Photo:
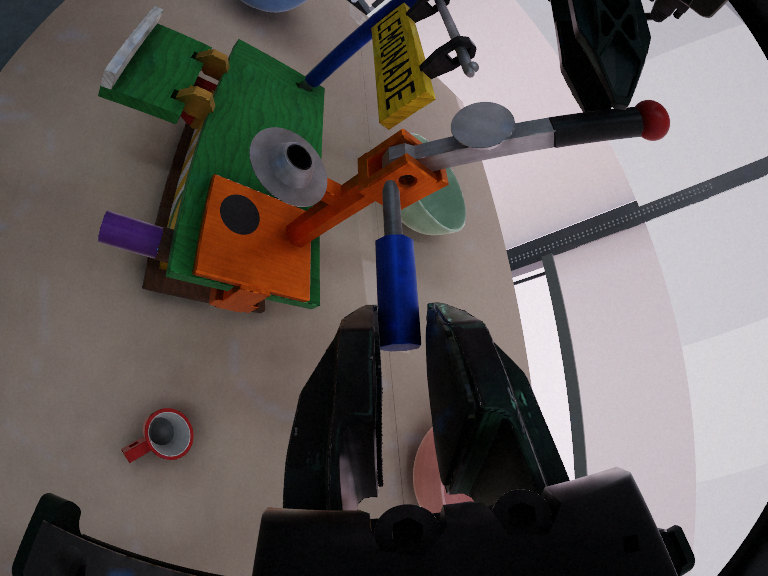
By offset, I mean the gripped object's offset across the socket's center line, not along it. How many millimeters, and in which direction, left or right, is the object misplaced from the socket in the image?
6.3 mm, left
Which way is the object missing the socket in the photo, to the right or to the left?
It's missing it to the left.
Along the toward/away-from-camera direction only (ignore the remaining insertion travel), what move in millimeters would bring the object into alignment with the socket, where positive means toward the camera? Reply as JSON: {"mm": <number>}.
{"mm": -9.3}
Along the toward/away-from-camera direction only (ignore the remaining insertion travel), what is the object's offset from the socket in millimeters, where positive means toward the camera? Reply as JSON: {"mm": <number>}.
{"mm": 9.3}
